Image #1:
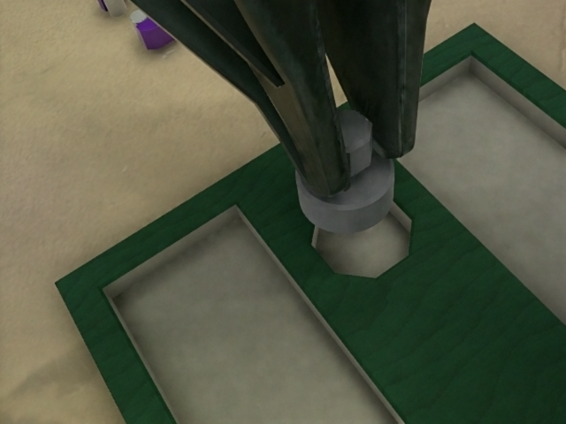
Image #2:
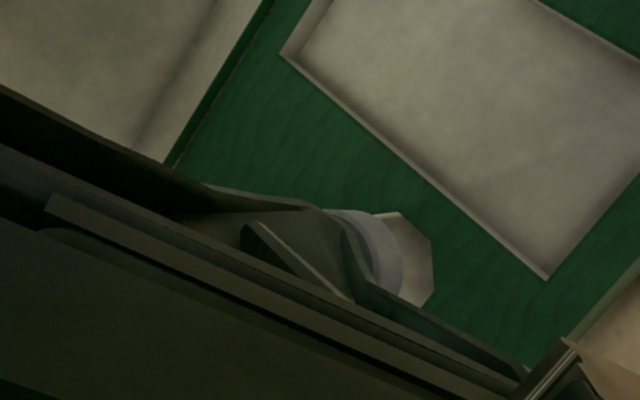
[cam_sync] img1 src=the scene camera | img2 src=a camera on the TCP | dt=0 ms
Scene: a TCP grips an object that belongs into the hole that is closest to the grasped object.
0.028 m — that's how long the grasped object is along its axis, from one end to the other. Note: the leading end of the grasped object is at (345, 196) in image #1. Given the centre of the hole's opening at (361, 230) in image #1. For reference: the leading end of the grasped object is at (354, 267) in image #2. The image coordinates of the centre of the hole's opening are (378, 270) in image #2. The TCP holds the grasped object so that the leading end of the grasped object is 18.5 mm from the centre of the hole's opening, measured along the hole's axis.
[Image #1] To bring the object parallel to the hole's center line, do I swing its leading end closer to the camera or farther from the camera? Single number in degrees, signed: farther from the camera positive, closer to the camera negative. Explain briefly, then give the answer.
Leading end at (345, 196)
20 mm back along its center line: (343, 149)
If it were straight, that would be at (343, 154)
The difference has a component of 5.6 px farther from the camera
At about 3.21 px/mm, that's 5.6 / 3.21 = 1.7 mm
Its rear end leans asin(1.7 / 20) = 5° that way, so its leading end points closer to the camera
So: 5
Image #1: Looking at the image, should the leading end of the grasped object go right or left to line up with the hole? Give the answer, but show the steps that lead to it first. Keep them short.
Leading end at (345, 196), hole at (361, 230)
Gap along the axis ≈ 18.5 mm
Pushed straight in, it lands at (348, 228)
Its miss has a component of 13.2 px left
Scale that way ≈ 3.3 px/mm
Offset = 13.2 / 3.3 = 4.0 mm
So: right
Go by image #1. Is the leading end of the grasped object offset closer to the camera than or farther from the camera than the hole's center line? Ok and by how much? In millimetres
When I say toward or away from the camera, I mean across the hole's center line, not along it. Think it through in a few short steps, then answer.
Image #1: leading end at (345, 196), hole at (361, 230)
Image #2: leading end at (354, 267), hole at (378, 270)
Let g be the gap along the axis, d the offset away from image #1's camera, and s the offset to the right in image #1
s ≈ -4.0 mm
In image #1 it looks 9.6 mm out along the axis: 0.48 g + 0.88 d + 0.02 s = 9.6
In image #2 it looks 5.6 mm out along the axis: 0.49 g - 0.26 d + 0.83 s = 5.6
Solving: g = 18.6 mm, d = 0.8 mm
So: 0.8 mm farther
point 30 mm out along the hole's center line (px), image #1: (359, 175)
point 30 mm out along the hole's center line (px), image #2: (310, 265)
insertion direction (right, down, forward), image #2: [0.57, 0.12, 0.81]
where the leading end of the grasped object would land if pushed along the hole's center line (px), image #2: (392, 270)
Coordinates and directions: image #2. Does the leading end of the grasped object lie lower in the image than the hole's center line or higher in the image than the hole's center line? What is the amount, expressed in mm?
0.3 mm higher
